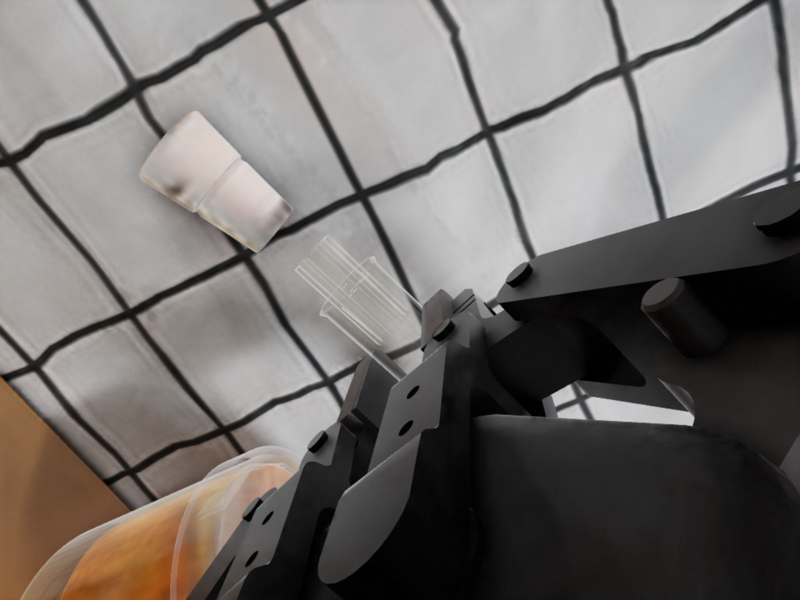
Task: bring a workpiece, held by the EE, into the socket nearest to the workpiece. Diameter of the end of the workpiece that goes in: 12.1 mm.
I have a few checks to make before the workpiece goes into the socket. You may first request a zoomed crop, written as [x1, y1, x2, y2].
[240, 150, 450, 360]
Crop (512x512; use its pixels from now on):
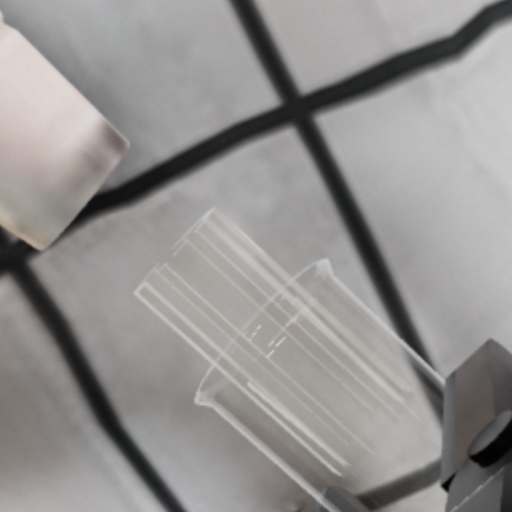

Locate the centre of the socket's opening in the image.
(86, 198)

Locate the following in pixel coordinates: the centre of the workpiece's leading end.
(174, 250)

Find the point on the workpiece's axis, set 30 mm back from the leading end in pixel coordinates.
(378, 436)

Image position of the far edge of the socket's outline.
(84, 196)

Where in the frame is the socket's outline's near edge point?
(89, 200)

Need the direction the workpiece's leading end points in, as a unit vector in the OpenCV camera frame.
[-0.71, -0.66, -0.23]

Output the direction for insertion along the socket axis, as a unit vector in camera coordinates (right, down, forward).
[-0.73, -0.61, -0.30]

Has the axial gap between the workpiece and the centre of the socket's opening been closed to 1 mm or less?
No

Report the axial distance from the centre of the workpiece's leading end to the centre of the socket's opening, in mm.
10 mm

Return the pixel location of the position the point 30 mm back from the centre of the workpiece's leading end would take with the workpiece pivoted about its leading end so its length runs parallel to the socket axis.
(383, 421)

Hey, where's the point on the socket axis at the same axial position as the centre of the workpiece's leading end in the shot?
(161, 258)

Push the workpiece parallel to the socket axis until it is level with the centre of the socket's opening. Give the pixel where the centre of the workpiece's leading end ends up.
(97, 187)

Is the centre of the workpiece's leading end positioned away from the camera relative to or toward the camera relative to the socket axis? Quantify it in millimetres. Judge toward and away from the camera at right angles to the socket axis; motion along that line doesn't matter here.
Hard to tell from this view: somewhere between 18 mm toward and 1 mm toward. A closer look or another angle would help.

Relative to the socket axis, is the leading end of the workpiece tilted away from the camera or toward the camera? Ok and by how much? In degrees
Away, 4°

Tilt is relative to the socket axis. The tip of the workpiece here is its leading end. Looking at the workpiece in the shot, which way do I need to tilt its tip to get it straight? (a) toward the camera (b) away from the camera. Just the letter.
a

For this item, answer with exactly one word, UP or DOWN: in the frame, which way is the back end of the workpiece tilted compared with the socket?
DOWN

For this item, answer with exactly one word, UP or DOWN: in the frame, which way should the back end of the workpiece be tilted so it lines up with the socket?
UP
